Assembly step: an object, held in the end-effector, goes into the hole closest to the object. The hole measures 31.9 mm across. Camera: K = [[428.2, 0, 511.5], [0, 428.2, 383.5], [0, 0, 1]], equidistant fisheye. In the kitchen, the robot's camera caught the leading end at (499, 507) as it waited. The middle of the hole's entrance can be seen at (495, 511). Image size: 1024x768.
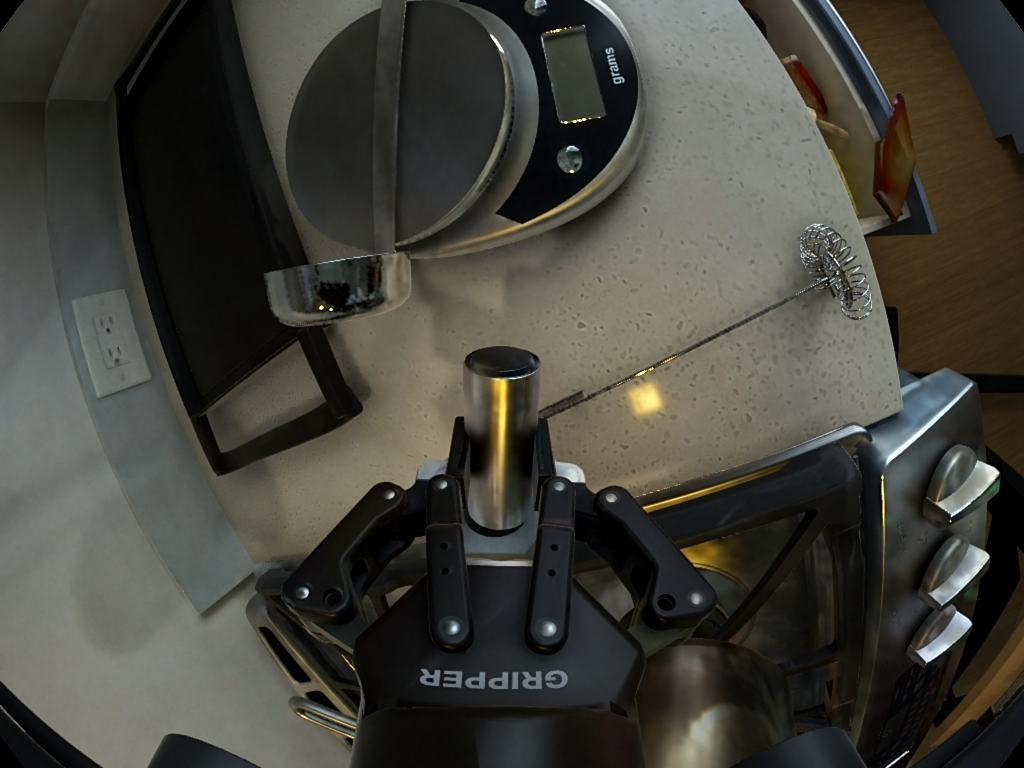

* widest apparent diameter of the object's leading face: 63 px
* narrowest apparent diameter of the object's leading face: 43 px
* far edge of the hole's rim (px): (493, 488)
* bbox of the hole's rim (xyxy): [463, 488, 527, 537]
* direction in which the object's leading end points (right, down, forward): [-0.03, 0.88, 0.47]
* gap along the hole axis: 4 mm
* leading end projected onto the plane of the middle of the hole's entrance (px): (499, 512)
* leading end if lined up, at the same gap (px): (495, 506)
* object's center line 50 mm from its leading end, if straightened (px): (493, 429)
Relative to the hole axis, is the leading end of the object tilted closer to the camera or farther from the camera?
closer
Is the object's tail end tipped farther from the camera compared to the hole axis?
yes
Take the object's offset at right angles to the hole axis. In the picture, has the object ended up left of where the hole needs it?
No
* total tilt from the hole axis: 6°
